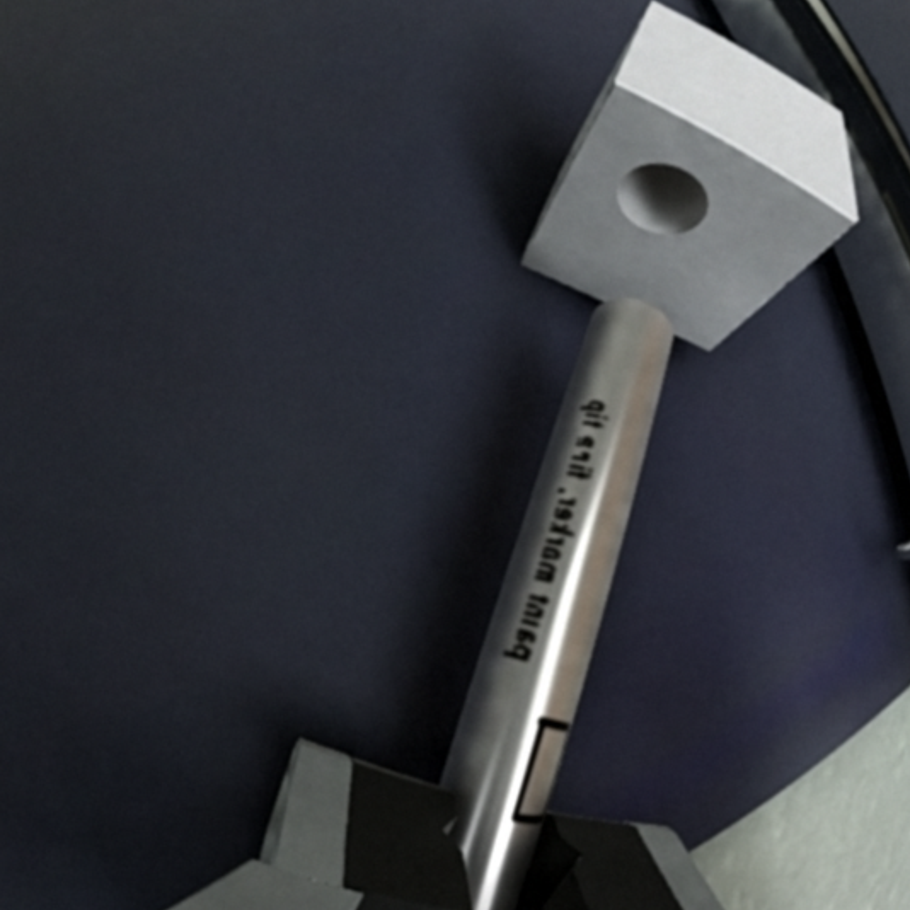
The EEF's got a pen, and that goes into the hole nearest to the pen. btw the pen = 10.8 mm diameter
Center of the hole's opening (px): [662, 200]
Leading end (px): [634, 321]
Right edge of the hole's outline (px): [707, 211]
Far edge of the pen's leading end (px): [628, 344]
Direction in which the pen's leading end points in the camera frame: [0.26, -0.84, 0.48]
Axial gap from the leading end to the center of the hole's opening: 16.2 mm
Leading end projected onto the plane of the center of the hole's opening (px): [654, 238]
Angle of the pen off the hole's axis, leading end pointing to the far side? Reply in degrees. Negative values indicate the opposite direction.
0
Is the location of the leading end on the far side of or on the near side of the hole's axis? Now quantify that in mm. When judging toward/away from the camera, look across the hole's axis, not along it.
Far side, 7.5 mm
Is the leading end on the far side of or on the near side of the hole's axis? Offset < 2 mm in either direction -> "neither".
Far side
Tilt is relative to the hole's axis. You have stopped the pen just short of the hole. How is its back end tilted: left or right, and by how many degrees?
Left, 2°
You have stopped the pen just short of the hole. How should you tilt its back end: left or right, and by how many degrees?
Right, 2°
